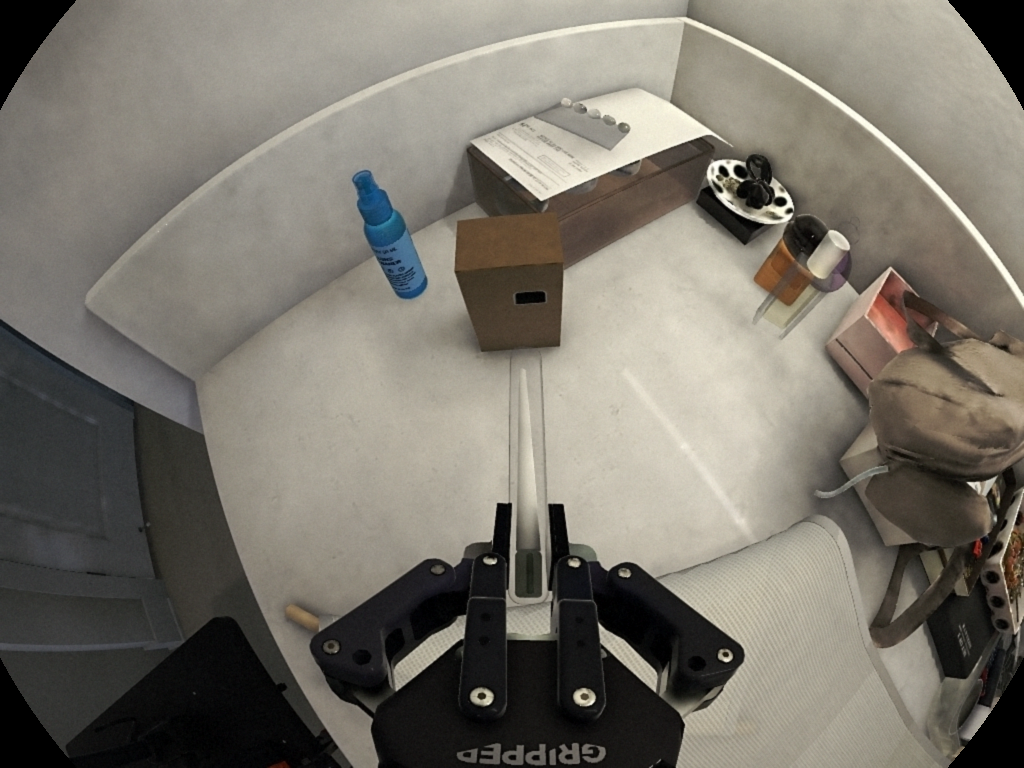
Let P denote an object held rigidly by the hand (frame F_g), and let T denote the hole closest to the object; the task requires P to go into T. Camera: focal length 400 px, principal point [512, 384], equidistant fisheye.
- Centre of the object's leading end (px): [525, 350]
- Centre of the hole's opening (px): [530, 297]
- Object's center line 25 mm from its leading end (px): [526, 386]
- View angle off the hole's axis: 55°
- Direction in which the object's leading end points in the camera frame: [0.00, -0.84, 0.55]
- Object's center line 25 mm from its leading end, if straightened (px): [527, 389]
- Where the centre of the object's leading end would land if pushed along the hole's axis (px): [522, 305]

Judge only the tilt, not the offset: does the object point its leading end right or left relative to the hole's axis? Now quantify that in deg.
1° right

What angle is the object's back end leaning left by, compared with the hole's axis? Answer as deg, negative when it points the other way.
1

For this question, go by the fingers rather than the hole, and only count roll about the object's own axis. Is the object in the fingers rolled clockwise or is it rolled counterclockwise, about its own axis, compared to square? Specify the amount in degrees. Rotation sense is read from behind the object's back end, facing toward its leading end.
4° clockwise

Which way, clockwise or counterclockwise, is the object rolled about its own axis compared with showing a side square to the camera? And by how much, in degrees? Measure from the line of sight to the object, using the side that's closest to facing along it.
7° clockwise

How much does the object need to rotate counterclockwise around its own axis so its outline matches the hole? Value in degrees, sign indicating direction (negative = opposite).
10

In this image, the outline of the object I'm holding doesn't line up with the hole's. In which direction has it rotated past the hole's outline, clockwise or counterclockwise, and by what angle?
Clockwise, 10°.

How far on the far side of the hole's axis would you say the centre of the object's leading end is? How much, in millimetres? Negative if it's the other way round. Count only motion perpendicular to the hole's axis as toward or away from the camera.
8.0

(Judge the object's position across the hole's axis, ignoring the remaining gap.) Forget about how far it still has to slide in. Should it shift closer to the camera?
Yes

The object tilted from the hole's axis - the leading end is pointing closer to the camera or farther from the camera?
Farther

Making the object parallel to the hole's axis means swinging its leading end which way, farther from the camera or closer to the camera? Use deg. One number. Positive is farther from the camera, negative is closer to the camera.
-11
